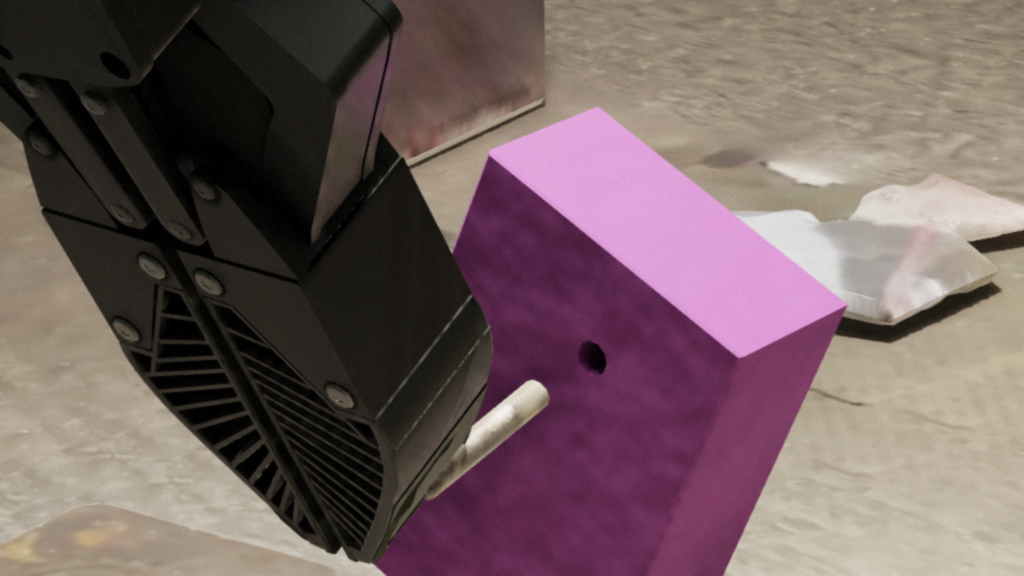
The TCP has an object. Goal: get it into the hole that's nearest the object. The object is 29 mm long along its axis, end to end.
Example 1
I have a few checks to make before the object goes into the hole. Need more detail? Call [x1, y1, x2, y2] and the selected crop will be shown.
[310, 220, 650, 560]
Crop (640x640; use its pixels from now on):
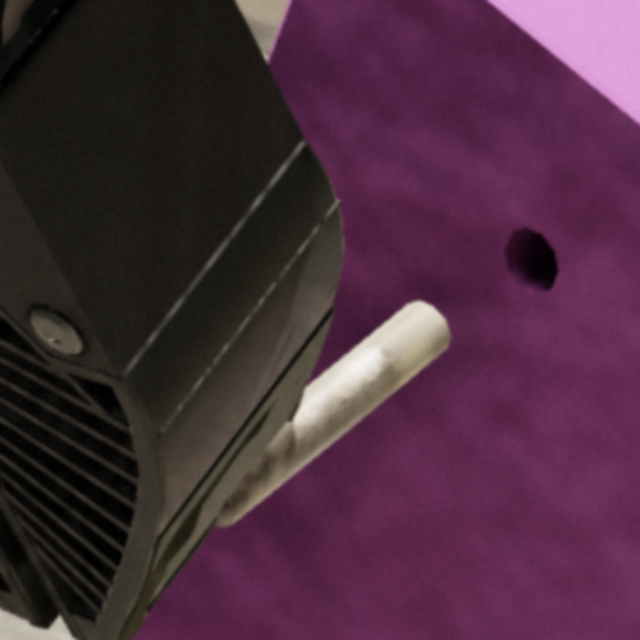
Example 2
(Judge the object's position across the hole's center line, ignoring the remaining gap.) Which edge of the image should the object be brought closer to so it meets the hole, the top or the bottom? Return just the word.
top
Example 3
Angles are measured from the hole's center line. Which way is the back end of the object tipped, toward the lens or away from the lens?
Away from the lens
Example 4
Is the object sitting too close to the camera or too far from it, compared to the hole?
Too close
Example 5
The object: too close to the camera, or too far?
Too close
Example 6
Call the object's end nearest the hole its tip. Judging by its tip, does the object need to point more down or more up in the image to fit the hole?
down
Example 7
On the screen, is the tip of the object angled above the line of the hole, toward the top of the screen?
Yes
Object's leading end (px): [427, 326]
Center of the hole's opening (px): [531, 260]
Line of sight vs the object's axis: 52 degrees
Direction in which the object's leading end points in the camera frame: [0.61, -0.47, 0.63]
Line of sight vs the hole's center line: 45 degrees
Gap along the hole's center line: 16.6 mm
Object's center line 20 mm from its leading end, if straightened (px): [270, 401]
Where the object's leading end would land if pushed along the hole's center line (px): [552, 266]
